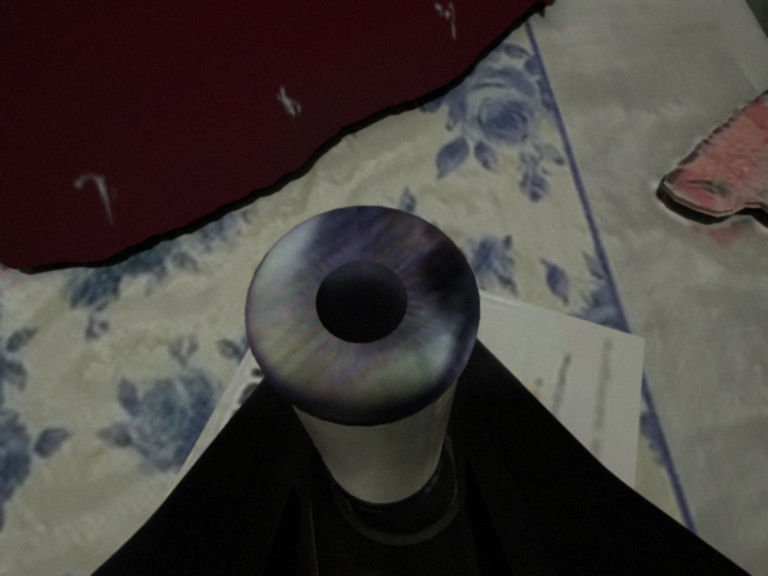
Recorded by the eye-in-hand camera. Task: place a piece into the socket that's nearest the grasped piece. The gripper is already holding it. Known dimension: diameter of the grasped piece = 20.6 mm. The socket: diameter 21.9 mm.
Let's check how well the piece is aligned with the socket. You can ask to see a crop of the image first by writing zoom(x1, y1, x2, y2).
zoom(220, 216, 580, 576)
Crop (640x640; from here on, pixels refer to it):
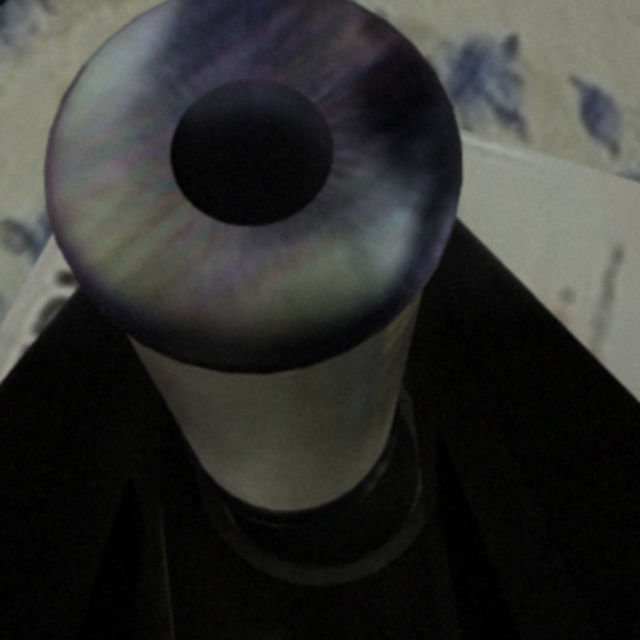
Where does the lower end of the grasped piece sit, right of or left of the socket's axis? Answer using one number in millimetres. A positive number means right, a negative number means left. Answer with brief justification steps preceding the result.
Leading end at [290, 415], socket at [318, 450]
Gap along the axis ≈ 7.8 mm
Pushed straight in, it lands at [292, 428]
Its miss has a component of 25.2 px left
Scale that way ≈ 9.8 px/mm
Offset = 25.2 / 9.8 = 2.6 mm
Answer: -2.6
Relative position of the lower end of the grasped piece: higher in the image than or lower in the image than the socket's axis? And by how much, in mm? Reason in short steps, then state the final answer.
Leading end at [290, 415], socket at [318, 450]
Gap along the axis ≈ 7.8 mm
Pushed straight in, it lands at [292, 428]
Its miss has a component of 22.8 px up in the image
Scale that way ≈ 10.06 px/mm
Offset = 22.8 / 10.06 = 2.3 mm
Answer: 2.3 mm higher
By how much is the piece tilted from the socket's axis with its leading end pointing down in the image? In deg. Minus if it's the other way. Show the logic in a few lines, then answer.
Leading end at [290, 415]
50 mm back along its center line: [261, 220]
If it were straight, that would be at [261, 257]
The difference has a component of 36.9 px up in the image
At about 17.08 px/mm, that's 36.9 / 17.08 = 2.2 mm
Its back end leans asin(2.2 / 50) = 3° that way, so its leading end points down in the image
Answer: +3
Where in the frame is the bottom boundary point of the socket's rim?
[319, 567]
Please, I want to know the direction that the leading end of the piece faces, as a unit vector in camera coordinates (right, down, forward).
[0.03, 0.45, 0.89]
